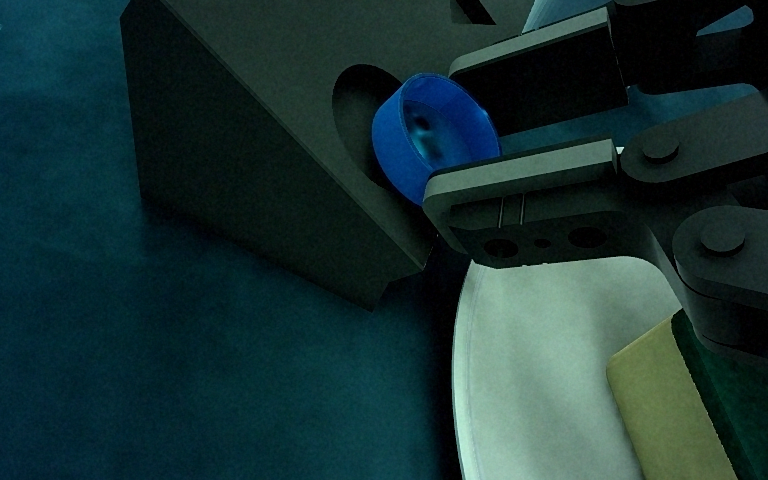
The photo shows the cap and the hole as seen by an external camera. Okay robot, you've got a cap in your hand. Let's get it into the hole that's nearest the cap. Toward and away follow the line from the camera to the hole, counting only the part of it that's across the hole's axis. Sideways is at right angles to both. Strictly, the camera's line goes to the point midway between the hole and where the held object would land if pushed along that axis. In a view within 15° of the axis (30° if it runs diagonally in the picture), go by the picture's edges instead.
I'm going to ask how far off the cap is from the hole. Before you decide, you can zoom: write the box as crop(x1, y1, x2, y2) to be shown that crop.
crop(240, 40, 550, 350)
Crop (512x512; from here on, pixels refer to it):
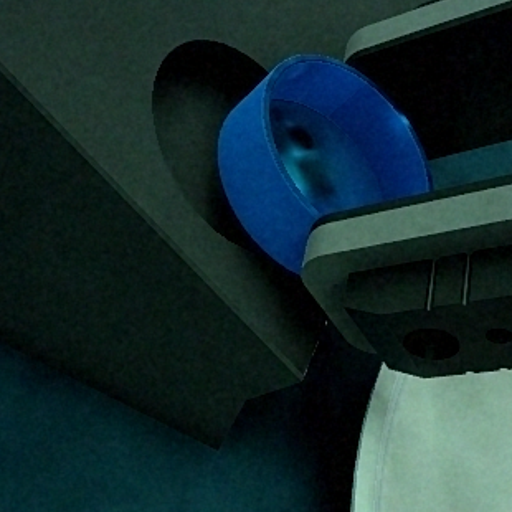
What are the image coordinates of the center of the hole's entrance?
[243, 146]
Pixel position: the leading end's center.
[304, 188]
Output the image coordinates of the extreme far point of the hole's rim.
[301, 116]
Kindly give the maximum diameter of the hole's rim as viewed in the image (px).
235 px
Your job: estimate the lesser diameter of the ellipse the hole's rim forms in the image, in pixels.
141 px
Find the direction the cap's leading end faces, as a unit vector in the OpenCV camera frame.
[-0.56, 0.36, 0.75]
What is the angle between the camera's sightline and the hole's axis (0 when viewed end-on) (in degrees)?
53 degrees
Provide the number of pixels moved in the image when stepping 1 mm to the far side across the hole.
4.3
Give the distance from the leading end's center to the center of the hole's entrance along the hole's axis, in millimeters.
3.7 mm
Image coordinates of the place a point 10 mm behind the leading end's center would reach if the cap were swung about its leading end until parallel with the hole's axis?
[358, 159]
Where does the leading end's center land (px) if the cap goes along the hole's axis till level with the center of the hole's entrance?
[286, 198]
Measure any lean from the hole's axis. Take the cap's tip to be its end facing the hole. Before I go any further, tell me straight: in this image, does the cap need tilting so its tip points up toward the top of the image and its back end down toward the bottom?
Yes
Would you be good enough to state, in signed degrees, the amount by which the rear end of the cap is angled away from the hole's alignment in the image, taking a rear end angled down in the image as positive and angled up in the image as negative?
-8°
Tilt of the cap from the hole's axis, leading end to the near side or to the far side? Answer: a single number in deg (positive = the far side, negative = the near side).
4
